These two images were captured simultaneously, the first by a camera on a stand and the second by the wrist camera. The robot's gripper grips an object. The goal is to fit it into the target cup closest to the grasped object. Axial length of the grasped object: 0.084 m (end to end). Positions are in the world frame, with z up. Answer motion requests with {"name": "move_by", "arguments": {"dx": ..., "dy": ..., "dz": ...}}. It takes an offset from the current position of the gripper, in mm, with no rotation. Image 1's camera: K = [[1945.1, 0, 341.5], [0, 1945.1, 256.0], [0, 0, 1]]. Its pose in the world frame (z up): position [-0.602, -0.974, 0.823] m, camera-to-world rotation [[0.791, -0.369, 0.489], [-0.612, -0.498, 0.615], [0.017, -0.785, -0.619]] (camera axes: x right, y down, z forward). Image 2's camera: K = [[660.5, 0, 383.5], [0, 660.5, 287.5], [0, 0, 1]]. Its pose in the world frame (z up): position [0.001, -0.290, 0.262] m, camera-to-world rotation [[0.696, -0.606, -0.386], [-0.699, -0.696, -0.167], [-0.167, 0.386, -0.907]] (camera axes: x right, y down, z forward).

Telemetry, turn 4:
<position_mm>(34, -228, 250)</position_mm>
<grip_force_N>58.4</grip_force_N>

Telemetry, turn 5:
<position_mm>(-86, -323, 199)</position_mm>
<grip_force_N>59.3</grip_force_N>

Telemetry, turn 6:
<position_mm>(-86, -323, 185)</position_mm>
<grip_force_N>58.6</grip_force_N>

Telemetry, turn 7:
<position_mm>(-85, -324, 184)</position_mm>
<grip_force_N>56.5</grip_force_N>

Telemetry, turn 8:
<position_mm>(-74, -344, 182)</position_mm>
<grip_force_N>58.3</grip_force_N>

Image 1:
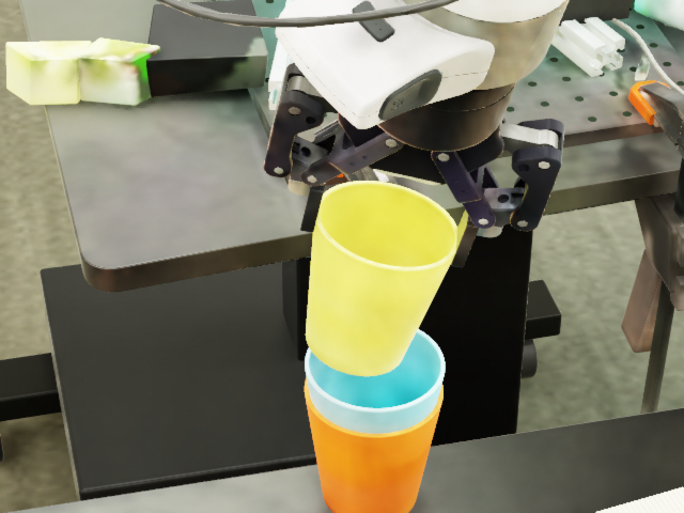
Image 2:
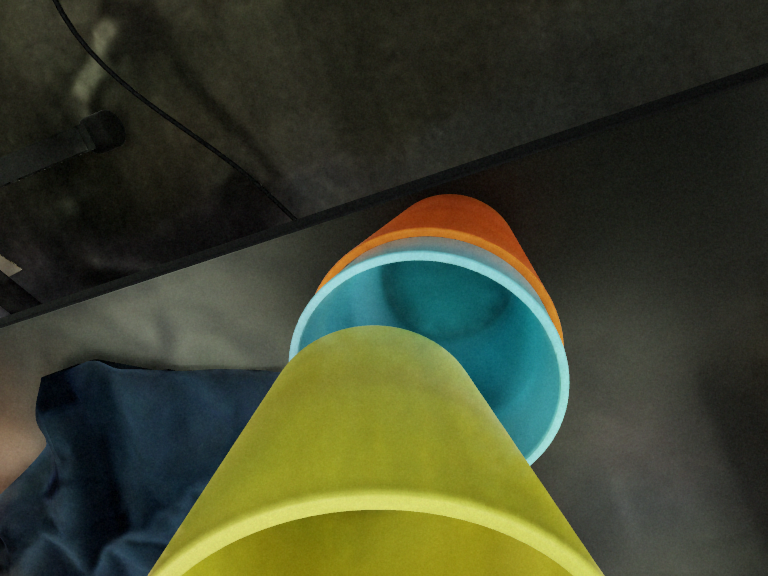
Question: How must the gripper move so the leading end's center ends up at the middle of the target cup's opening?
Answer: {"name": "move_by", "arguments": {"dx": 10, "dy": -6, "dz": -15}}
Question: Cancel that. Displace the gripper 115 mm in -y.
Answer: {"name": "move_by", "arguments": {"dx": 0, "dy": -115, "dz": 0}}
